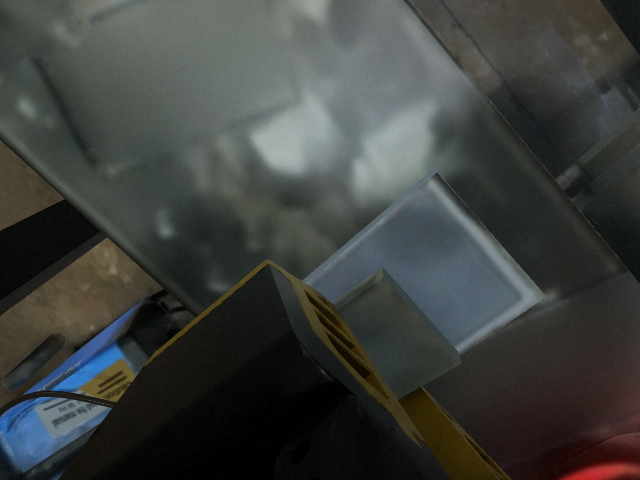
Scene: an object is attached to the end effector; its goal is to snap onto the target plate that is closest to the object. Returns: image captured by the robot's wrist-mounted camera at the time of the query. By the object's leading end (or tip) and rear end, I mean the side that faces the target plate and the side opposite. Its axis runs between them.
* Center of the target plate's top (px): (341, 351)
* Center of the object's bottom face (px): (337, 365)
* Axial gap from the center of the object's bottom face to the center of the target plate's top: 6.6 mm
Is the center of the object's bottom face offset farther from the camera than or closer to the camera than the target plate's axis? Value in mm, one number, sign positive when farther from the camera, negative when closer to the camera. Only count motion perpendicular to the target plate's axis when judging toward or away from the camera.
0.2
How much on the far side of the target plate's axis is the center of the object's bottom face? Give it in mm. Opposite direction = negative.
0.2
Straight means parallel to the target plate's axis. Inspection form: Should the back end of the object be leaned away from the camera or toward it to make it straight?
The back end should be leaned 8.1° toward the camera.
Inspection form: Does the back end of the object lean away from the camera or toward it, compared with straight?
The back end leans 8.1° away from the camera.
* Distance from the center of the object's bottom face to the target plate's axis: 0.7 mm
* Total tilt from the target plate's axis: 8.2 degrees
